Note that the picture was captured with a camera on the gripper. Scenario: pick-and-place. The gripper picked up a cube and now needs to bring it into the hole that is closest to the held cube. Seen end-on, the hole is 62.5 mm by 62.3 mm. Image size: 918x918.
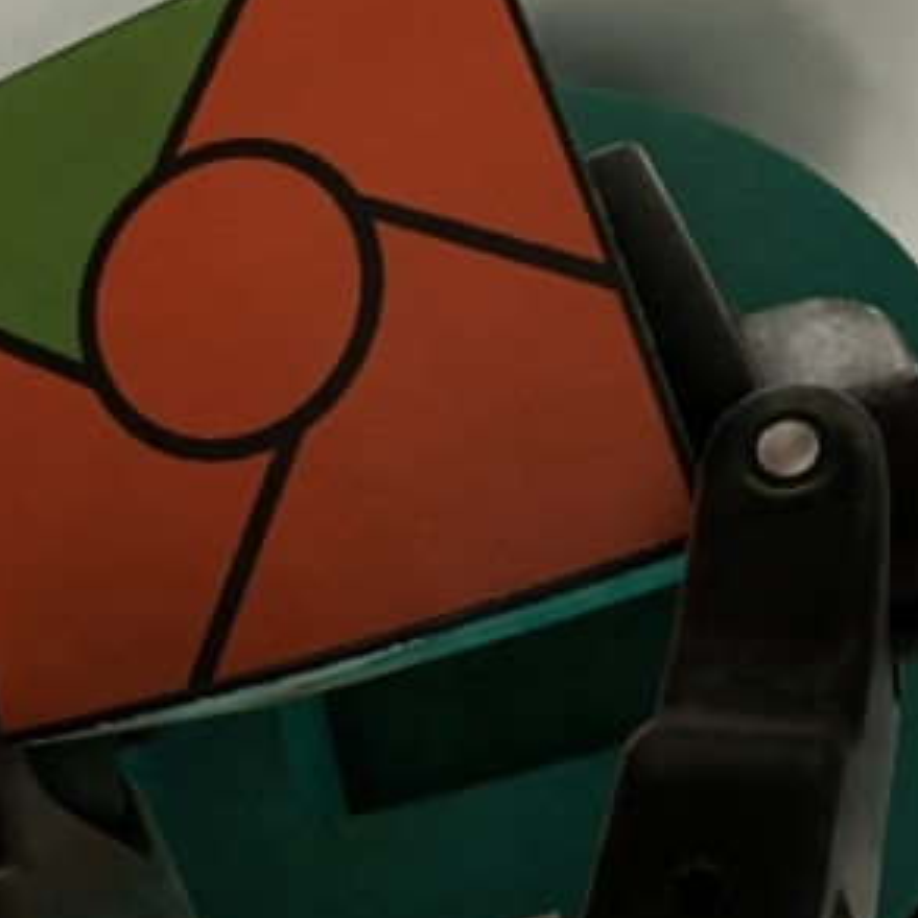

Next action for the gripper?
Tilt the cube's rear end 10° right and 9° farther from the camera, pivoting on its leading end. Move the cube 3.8 mm right and 13.3 mm closer to the camera. Then push it straight in.

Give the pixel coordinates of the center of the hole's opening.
(485, 531)

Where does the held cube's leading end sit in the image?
(414, 421)

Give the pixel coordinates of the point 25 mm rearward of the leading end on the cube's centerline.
(353, 381)

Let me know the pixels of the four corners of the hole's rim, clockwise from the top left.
(214, 385), (638, 264), (795, 687), (304, 827)

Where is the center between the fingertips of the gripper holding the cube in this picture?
(344, 299)

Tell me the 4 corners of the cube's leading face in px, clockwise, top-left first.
(164, 292), (559, 140), (714, 567), (266, 706)

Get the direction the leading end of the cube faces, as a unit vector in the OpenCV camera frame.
[0.23, 0.26, 0.94]

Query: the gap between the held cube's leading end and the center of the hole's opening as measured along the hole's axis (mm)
10.7

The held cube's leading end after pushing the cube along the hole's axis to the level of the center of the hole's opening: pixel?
(426, 450)

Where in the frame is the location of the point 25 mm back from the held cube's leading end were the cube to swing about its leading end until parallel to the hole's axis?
(380, 331)

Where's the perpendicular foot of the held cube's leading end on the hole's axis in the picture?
(477, 507)
